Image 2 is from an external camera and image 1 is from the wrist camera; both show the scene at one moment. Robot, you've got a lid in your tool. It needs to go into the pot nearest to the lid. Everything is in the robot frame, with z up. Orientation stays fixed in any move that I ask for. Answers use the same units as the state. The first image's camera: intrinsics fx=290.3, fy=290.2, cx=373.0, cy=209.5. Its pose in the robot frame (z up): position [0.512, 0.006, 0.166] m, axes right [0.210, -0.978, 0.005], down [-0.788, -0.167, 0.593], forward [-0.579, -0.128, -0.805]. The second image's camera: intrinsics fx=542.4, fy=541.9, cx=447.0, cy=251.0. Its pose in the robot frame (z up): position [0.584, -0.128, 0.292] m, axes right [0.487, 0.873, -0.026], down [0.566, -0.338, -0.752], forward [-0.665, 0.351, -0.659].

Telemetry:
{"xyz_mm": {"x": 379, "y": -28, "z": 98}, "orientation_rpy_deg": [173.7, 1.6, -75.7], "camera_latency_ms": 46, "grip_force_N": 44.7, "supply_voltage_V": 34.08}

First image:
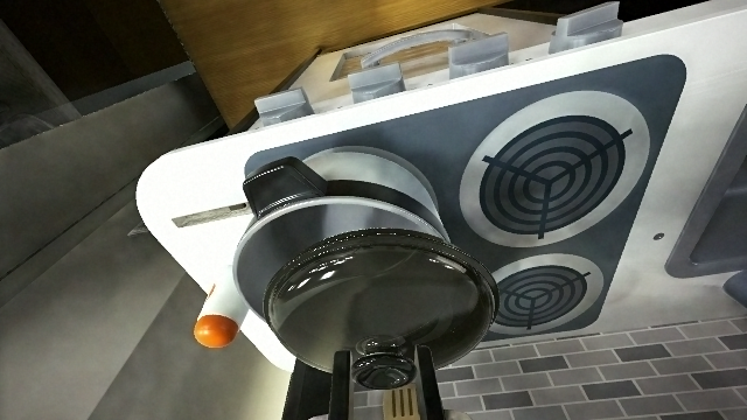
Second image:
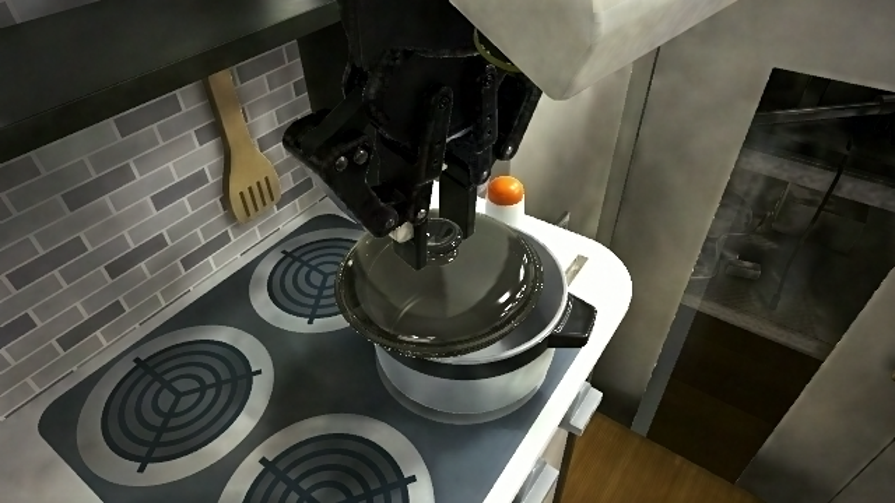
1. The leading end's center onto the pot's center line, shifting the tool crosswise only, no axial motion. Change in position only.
{"x": -3, "y": 19, "z": 0}
